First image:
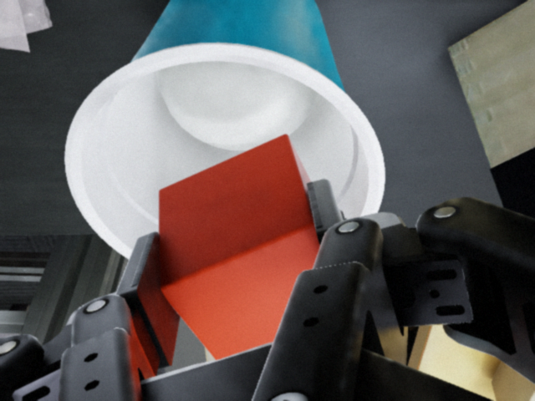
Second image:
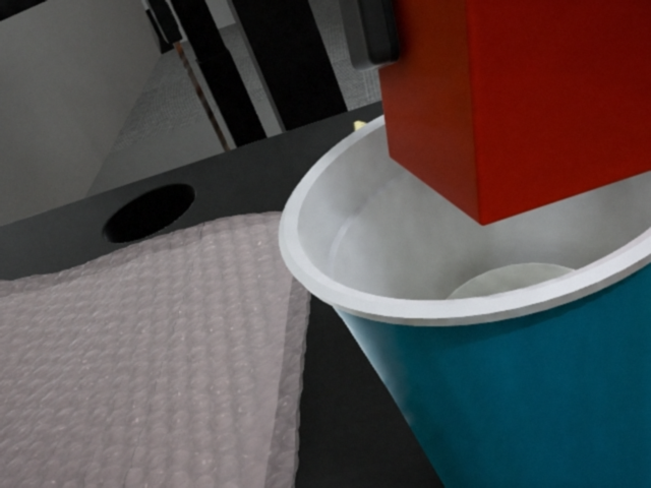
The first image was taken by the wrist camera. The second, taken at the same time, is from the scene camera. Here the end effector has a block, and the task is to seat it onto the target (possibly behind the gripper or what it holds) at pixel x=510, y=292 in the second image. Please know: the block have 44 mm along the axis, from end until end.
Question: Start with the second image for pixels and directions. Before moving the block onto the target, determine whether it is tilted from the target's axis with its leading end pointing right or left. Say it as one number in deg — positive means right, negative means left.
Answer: -9

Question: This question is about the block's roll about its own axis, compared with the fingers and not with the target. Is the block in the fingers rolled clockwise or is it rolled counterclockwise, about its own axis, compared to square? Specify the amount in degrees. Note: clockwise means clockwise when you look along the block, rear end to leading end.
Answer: counterclockwise, 7°

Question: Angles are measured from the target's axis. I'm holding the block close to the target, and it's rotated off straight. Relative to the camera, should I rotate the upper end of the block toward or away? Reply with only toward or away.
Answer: toward

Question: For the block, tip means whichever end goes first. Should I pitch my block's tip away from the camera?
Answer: Yes.

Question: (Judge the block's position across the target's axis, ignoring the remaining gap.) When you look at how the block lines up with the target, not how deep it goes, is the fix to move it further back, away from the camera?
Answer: Yes

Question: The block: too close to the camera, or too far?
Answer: Too close
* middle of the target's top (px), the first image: [234, 115]
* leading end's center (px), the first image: [250, 210]
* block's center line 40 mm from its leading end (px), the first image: [267, 299]
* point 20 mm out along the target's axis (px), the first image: [229, 148]
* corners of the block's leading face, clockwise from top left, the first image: [157, 189], [286, 131], [335, 229], [219, 277]
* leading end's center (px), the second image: [516, 162]
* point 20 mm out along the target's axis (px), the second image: [495, 233]
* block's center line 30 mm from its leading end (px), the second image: [512, 27]
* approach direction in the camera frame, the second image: [0.33, 0.79, 0.52]
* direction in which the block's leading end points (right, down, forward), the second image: [0.16, 0.86, 0.48]
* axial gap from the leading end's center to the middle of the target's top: 42.9 mm
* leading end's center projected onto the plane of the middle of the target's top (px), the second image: [548, 303]
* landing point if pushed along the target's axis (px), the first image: [256, 132]

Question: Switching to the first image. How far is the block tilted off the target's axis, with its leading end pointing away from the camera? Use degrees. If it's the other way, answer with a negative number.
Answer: 6

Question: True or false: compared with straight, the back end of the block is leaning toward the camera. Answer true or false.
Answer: true
